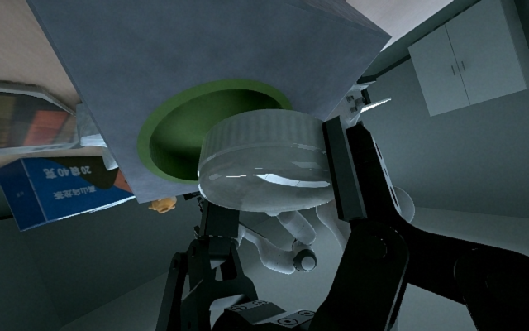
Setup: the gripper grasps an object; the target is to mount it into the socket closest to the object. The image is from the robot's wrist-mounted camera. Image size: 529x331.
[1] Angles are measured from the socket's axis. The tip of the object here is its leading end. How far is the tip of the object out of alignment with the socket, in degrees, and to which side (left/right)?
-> 22 degrees, right
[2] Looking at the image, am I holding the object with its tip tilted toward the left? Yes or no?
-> No
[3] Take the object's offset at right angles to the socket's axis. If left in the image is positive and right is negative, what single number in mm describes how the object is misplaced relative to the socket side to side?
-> -19.8 mm
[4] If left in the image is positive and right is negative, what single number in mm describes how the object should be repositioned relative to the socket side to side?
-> +19.8 mm
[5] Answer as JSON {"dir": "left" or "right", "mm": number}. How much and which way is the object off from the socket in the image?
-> {"dir": "right", "mm": 19.8}
